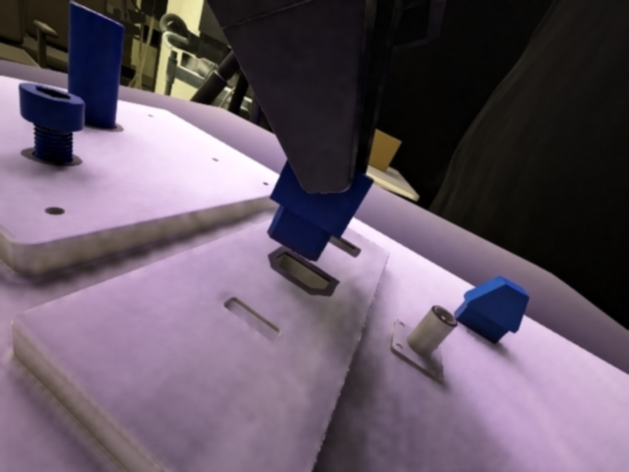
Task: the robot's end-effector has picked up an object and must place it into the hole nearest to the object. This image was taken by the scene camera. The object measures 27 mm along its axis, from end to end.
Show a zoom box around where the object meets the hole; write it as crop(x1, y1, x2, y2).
crop(150, 140, 340, 330)
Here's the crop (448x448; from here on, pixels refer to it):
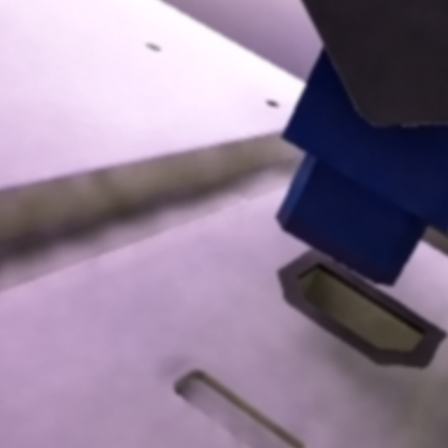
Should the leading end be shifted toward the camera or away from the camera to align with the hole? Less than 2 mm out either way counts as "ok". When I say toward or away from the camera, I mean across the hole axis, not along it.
away
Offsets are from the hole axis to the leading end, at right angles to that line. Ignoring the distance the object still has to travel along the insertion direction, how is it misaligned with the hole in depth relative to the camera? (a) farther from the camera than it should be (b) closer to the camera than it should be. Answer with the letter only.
b
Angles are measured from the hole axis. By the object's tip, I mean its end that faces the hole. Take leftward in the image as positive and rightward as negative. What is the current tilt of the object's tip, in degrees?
3°
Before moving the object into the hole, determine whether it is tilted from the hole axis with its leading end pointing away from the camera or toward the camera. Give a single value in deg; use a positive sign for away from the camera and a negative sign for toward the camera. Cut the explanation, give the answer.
-4
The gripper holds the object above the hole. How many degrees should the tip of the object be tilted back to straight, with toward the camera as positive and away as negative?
-4°
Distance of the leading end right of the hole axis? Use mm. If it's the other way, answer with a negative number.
-5.9
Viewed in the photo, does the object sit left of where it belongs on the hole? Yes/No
Yes
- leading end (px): (338, 247)
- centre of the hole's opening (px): (358, 309)
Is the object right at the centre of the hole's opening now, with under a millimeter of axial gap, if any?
no
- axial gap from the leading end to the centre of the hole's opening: 9.2 mm
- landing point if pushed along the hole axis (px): (311, 305)
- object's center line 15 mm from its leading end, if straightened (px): (387, 140)
